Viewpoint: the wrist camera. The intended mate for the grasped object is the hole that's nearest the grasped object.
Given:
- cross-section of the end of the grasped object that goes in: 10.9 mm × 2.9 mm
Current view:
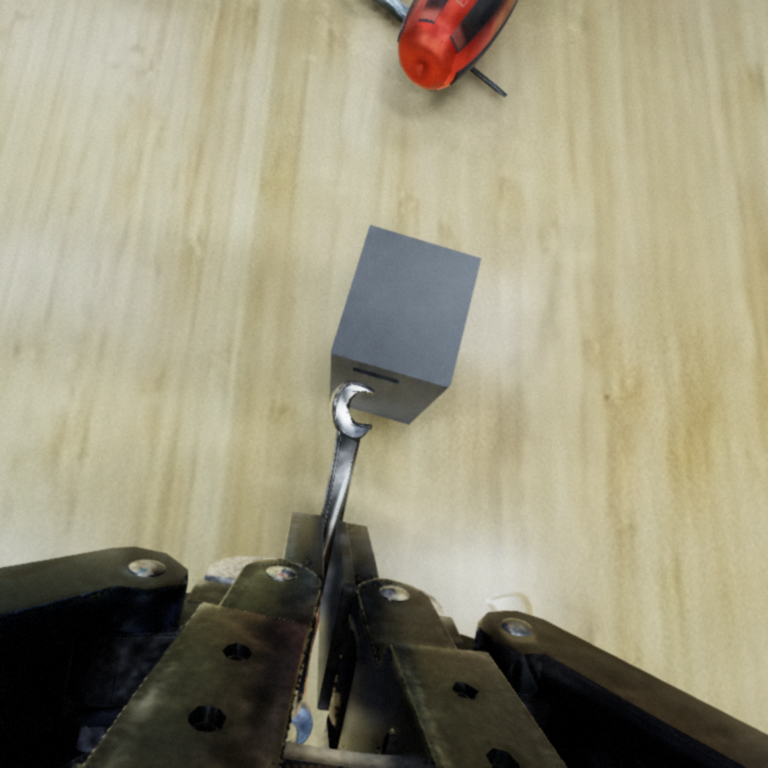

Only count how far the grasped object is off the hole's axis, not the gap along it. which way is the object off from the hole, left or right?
left

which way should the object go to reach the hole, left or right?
right

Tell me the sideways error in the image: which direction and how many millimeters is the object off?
Left, 3.4 mm

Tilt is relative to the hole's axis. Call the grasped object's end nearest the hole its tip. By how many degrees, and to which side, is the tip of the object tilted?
4.0° to the left

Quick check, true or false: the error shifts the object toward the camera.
True

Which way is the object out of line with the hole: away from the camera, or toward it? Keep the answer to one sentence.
It is out of line toward the camera.

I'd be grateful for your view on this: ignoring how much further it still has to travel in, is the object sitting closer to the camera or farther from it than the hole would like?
closer

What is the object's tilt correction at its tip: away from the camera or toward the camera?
The tip needs 14.7° away from the camera.

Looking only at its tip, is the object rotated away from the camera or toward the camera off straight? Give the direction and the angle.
Toward the camera, 14.7°

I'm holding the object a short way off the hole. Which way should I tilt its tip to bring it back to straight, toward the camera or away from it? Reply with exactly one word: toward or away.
away
